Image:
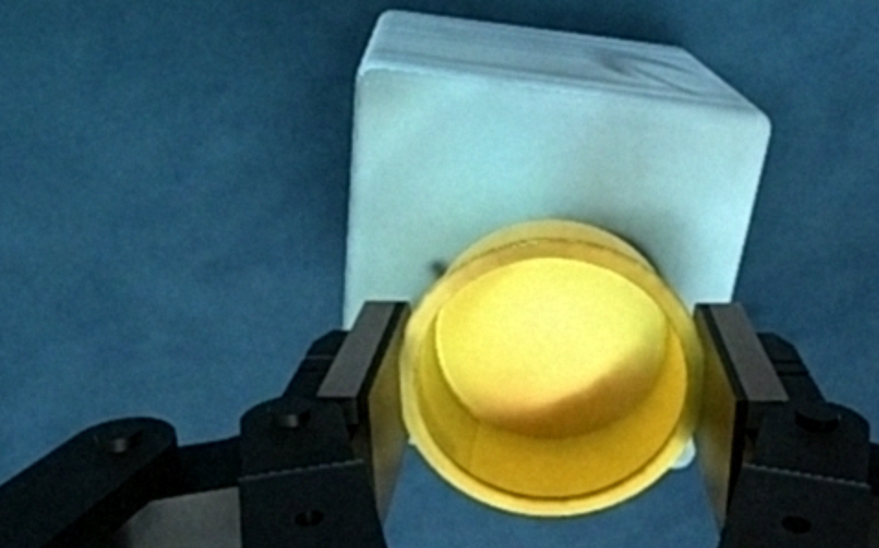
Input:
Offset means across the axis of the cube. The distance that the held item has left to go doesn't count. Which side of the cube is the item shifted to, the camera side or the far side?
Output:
The far side, 3 mm.
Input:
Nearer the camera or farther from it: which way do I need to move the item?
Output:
Nearer the camera.
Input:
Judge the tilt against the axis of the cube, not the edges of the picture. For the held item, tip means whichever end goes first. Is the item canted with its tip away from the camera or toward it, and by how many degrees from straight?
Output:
Tip away from the camera, 2°
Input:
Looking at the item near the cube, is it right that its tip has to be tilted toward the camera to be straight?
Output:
Yes
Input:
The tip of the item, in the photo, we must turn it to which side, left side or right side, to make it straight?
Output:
left
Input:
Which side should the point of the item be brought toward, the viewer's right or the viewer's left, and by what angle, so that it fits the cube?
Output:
The viewer's left, 5°
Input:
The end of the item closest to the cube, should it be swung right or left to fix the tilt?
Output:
It should be swung left.
